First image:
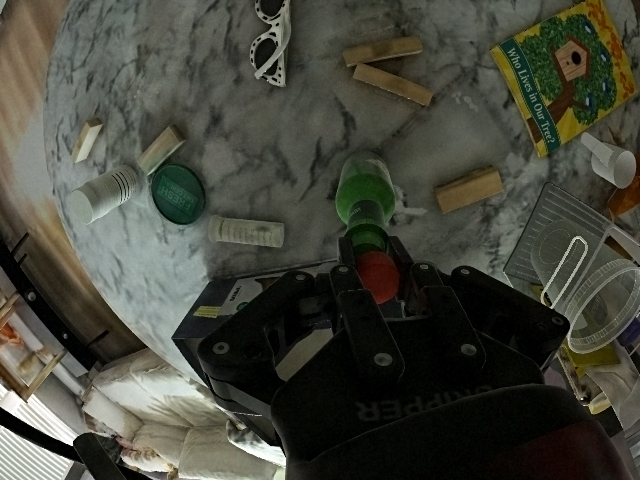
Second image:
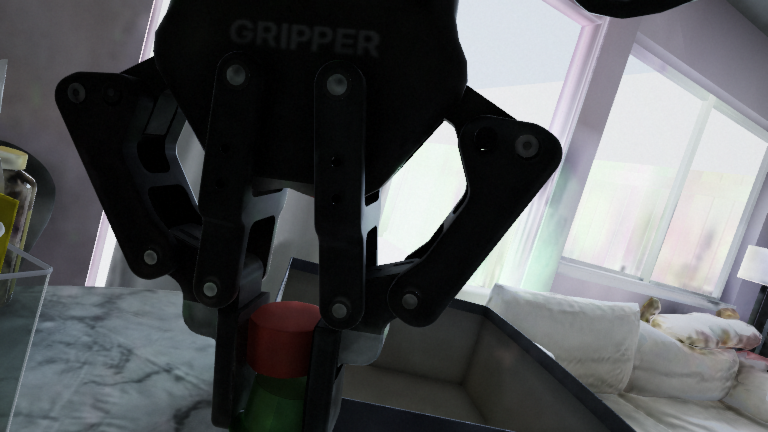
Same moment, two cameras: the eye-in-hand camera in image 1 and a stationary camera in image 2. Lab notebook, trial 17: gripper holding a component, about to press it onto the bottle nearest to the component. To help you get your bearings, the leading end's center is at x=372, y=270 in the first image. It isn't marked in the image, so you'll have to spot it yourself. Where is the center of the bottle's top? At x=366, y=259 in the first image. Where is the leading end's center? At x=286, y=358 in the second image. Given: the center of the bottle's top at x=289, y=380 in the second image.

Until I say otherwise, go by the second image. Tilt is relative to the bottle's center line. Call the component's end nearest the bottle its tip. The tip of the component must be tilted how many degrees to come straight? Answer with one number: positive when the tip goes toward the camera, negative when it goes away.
+4°
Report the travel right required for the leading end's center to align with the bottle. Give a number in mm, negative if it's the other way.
+2.8
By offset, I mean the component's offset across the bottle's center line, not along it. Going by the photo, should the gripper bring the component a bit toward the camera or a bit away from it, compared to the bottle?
A bit toward the camera, 4.6 mm.
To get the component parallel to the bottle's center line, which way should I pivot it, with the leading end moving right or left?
Left
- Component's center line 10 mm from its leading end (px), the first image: x=376, y=280
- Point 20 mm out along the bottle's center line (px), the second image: x=307, y=318
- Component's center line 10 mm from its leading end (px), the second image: x=289, y=328
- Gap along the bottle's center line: 4.3 mm
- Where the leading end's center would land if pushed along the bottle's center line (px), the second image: x=282, y=371
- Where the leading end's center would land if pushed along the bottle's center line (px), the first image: x=372, y=266
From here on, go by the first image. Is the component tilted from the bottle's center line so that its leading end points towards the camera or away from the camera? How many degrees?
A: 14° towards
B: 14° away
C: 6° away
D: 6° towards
C
